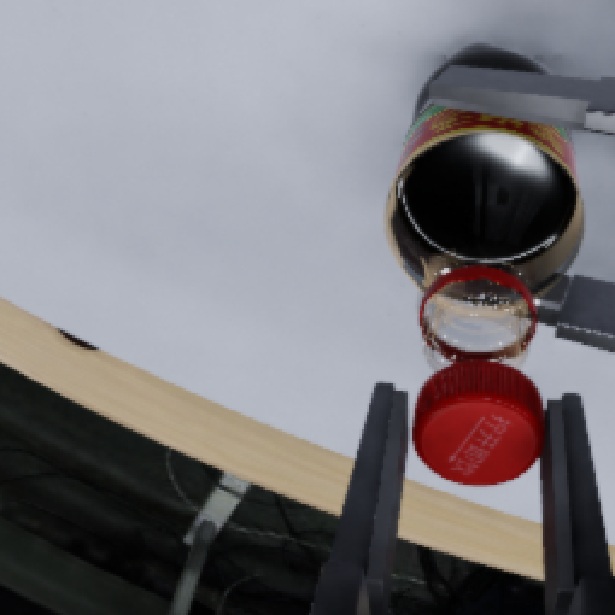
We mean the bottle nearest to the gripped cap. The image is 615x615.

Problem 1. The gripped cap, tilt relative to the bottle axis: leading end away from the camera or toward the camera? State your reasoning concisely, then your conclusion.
If it were straight, the gripped cap would be seen about 47° from end-on
It's seen about 41° from end-on
Its tail end leans 47 - 41 = 6° toward the camera, so its leading end points away from the camera
Answer: away

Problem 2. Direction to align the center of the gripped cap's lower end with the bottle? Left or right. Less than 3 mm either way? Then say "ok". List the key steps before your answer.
Leading end at [479, 408], bottle at [475, 353]
Gap along the axis ≈ 13.1 mm
Pushed straight on, it lands at [481, 370]
Its miss has a component of 7.1 px right
Scale that way ≈ 4.09 px/mm
Offset = 7.1 / 4.09 = 1.7 mm
Answer: ok

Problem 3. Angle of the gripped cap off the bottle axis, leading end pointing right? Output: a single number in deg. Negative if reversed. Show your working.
Leading end at [479, 408]
10 mm back along its center line: [478, 437]
If it were straight, that would be at [477, 441]
The difference has a component of 0.6 px right
At about 4.49 px/mm, that's 0.6 / 4.49 = 0.1 mm
Its tail end leans asin(0.1 / 10) = 1° that way, so its leading end points left
Answer: -1

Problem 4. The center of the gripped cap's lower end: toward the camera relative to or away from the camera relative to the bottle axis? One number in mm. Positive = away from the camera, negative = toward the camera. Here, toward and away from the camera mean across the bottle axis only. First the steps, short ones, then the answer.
Leading end at [479, 408], bottle at [475, 353]
Gap along the axis ≈ 13.1 mm
Pushed straight on, it lands at [481, 370]
Its miss has a component of 16.7 px away from the camera
Scale that way ≈ 2.95 px/mm
Offset = 16.7 / 2.95 = 5.7 mm
Answer: 5.7
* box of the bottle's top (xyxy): [423, 314, 527, 389]
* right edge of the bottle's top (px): [527, 356]
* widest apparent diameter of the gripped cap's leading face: 127 px
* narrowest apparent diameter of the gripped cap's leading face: 95 px
